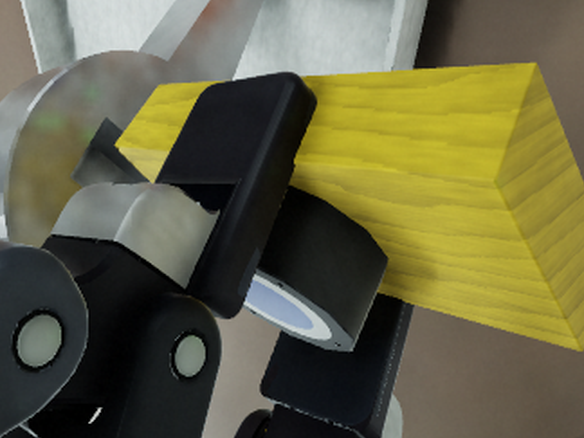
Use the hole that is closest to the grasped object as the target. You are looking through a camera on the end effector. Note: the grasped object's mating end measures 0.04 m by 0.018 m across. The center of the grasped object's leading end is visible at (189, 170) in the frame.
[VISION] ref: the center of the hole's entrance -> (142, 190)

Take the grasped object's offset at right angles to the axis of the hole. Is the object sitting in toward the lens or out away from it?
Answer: in
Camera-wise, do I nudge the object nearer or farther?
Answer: farther
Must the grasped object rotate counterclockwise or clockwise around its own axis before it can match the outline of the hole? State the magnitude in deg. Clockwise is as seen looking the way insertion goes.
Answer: Counterclockwise, 3 deg
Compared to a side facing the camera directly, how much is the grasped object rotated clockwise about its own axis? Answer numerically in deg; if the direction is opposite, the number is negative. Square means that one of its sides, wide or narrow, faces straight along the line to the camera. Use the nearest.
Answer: 32
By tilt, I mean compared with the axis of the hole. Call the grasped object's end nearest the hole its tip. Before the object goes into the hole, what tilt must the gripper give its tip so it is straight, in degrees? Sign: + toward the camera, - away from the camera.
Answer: +2°
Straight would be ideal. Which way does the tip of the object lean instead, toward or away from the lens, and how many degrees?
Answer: Away from the lens, 2°
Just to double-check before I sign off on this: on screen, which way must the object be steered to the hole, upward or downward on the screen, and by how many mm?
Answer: Downward, 5 mm
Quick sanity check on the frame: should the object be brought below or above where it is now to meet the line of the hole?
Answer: Below
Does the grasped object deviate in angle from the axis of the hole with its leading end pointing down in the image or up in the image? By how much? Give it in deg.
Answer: Up, 7 deg
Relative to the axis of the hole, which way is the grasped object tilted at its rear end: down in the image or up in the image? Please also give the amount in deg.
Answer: Down, 7 deg
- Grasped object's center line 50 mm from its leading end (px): (382, 195)
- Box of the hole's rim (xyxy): [69, 116, 203, 259]
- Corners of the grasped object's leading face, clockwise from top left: (158, 83), (252, 190), (217, 249), (112, 145)
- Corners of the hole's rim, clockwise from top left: (105, 116), (203, 201), (176, 259), (69, 176)
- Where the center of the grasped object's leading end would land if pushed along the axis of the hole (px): (130, 173)
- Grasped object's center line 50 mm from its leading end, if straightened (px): (387, 158)
